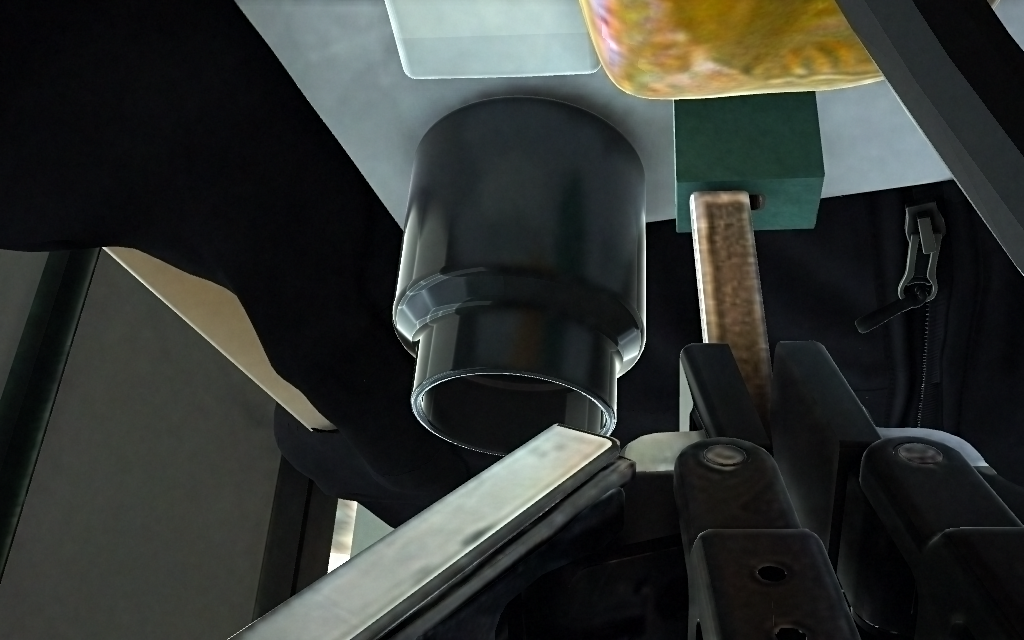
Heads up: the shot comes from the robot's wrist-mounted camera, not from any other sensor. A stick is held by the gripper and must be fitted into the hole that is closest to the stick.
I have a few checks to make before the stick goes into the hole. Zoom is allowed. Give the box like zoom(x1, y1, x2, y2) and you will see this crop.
zoom(570, 120, 880, 430)
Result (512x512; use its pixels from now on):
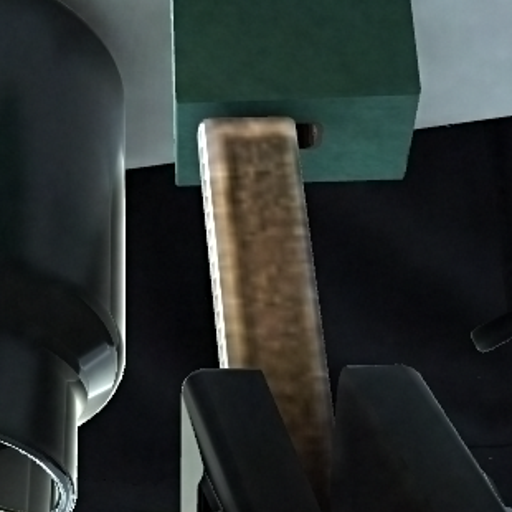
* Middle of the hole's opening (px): [263, 137]
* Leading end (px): [245, 124]
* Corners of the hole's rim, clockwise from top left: [212, 126], [317, 122], [314, 148], [211, 151]
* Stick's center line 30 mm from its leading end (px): [272, 362]
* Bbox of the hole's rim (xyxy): [211, 122, 317, 151]
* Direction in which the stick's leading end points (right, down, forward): [0.00, -0.87, 0.49]
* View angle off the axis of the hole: 53.6 deg
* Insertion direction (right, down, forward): [0.06, -0.86, 0.50]
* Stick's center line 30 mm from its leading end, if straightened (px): [257, 359]
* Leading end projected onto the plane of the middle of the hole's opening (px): [244, 115]

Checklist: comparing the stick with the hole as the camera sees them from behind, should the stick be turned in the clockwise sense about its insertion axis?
No

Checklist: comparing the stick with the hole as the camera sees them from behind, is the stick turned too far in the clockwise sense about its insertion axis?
Yes

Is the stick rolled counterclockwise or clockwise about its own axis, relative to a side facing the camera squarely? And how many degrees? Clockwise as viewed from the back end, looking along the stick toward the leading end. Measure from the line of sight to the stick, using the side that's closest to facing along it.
Clockwise, 10.1 deg

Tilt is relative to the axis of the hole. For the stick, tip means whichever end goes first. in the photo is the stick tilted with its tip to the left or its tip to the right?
left

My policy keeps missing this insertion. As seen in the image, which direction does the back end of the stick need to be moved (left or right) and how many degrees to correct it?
Left, 2.8 degrees

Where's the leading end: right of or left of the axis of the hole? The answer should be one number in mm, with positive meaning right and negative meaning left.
-2.0

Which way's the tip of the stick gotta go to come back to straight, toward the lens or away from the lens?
Away

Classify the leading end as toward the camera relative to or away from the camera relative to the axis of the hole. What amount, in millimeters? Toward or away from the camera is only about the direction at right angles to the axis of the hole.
Toward, 4.4 mm

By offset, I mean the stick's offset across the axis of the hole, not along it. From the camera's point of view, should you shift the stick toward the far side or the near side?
The far side
